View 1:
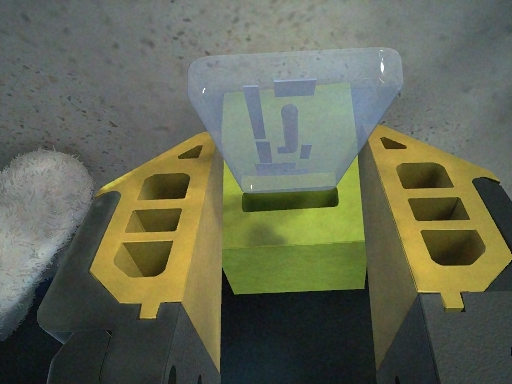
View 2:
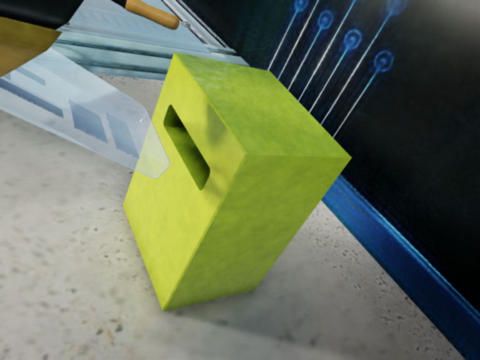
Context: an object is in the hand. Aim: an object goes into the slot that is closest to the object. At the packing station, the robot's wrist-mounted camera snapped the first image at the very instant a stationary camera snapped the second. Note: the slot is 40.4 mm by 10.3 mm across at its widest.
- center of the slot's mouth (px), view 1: (289, 199)
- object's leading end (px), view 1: (288, 183)
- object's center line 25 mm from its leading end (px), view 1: (288, 172)
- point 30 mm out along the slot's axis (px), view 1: (283, 156)
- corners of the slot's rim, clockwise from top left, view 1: (242, 191), (337, 185), (339, 206), (241, 212)
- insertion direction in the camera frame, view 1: [0.13, 0.53, 0.84]
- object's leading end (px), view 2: (153, 142)
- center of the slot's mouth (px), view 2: (184, 144)
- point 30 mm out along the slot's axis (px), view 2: (102, 141)
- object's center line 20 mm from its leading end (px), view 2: (105, 116)
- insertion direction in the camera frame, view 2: [0.80, -0.02, 0.60]
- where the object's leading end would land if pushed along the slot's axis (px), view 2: (184, 143)
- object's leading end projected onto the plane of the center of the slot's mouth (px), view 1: (290, 199)
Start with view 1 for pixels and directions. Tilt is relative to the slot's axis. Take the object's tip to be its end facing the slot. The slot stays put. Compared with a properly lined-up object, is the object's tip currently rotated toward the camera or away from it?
The tip is rotated 25° away from the camera.
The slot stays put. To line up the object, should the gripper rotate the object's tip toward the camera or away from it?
Rotate the tip 25° toward the camera.
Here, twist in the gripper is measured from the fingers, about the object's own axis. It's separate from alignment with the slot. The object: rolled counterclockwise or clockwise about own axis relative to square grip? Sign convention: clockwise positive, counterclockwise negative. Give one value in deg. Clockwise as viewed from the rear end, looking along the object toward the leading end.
-1
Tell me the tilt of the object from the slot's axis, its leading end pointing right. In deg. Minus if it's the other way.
-1
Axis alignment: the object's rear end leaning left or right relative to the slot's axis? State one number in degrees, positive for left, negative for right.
-1
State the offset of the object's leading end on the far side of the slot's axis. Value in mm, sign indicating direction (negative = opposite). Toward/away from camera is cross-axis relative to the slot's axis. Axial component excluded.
-0.4
